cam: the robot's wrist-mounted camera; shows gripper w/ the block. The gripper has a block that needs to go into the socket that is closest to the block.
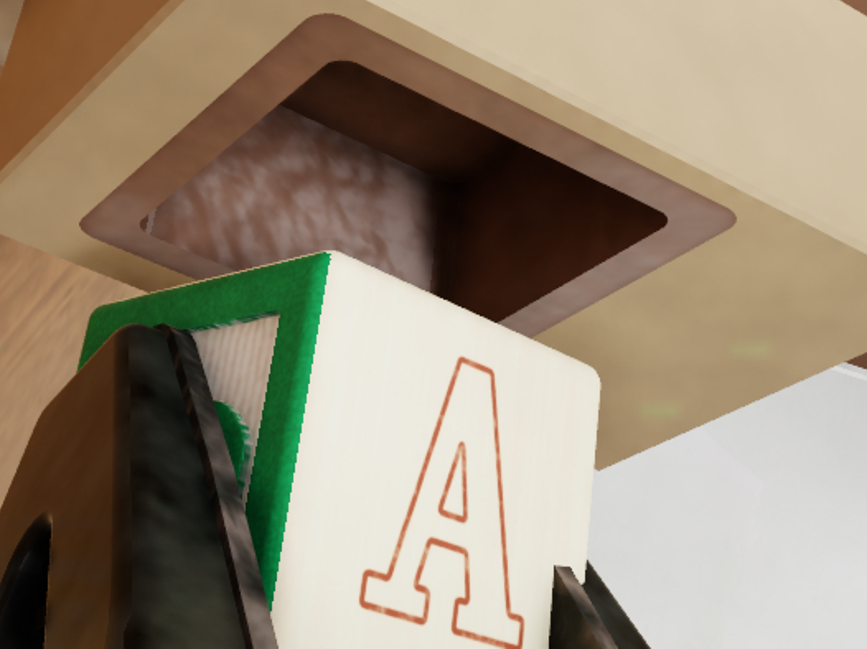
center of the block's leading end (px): (345, 333)
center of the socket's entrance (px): (396, 223)
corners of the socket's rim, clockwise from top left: (132, 227), (338, 53), (677, 219), (441, 355)
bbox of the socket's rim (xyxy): [132, 53, 677, 355]
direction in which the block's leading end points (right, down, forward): [0.13, -0.87, 0.47]
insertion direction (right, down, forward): [0.09, -0.78, 0.62]
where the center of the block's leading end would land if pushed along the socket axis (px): (355, 254)
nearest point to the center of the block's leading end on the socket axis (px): (387, 304)

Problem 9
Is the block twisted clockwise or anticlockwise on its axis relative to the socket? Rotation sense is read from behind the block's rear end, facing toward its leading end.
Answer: clockwise

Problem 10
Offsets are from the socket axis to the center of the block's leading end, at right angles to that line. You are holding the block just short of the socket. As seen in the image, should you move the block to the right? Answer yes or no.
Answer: Yes

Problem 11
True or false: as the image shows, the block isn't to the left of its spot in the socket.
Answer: False

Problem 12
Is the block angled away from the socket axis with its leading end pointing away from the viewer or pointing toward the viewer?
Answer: toward

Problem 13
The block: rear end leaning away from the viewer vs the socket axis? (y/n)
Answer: yes

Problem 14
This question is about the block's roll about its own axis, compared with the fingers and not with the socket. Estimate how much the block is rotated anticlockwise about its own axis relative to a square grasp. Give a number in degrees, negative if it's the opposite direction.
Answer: -9.2

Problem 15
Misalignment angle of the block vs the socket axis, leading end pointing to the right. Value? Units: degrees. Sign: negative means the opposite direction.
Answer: 1.6

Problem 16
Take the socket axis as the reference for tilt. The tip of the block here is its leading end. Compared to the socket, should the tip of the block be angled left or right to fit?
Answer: Left.

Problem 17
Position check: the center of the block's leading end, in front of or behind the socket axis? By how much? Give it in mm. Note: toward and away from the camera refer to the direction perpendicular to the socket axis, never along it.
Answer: 6 mm behind

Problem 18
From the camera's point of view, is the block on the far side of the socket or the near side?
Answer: The far side
